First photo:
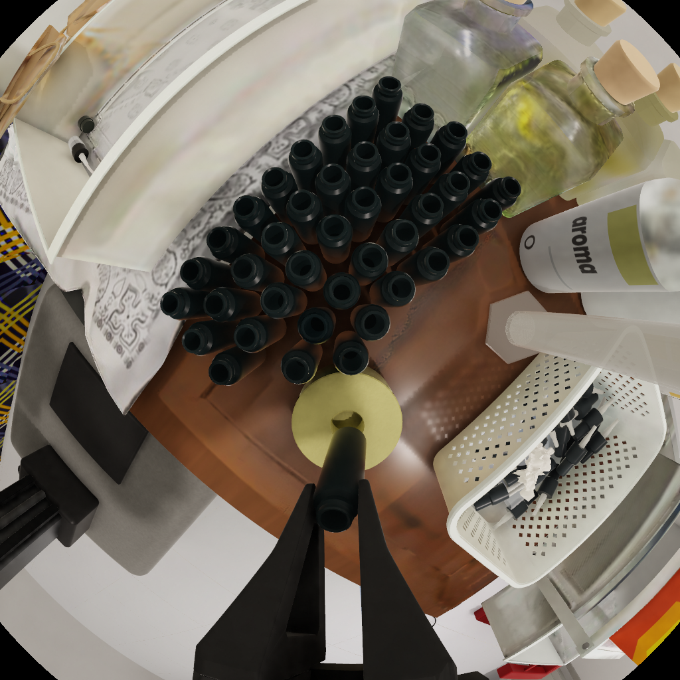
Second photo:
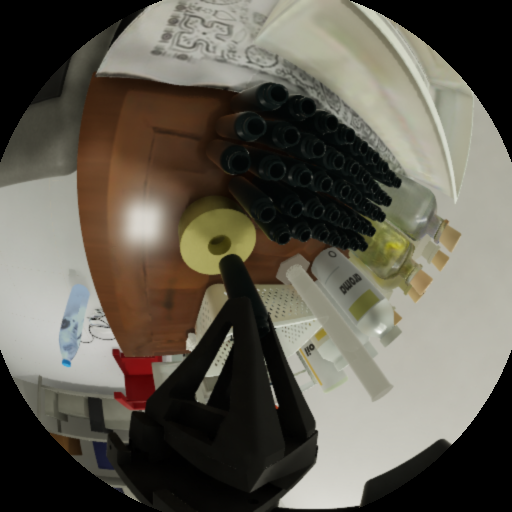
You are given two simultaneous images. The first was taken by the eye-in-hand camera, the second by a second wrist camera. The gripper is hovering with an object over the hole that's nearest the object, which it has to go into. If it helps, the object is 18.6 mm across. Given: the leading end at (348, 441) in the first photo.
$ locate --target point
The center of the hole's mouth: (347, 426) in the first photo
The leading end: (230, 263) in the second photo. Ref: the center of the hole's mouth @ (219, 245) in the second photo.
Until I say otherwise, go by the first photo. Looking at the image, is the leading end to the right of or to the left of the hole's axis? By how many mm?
right, 0.3 mm
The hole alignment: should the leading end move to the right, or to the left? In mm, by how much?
left, 0.3 mm
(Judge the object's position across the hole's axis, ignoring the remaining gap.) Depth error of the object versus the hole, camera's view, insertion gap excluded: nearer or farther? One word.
nearer
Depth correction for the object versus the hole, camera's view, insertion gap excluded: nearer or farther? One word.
farther
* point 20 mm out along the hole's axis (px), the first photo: (348, 440)
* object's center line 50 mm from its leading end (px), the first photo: (338, 498)
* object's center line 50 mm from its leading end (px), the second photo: (250, 314)
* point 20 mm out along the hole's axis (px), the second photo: (225, 259)
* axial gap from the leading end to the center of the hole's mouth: 26.7 mm
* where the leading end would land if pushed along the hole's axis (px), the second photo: (221, 244)
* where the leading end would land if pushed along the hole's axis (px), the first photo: (347, 423)
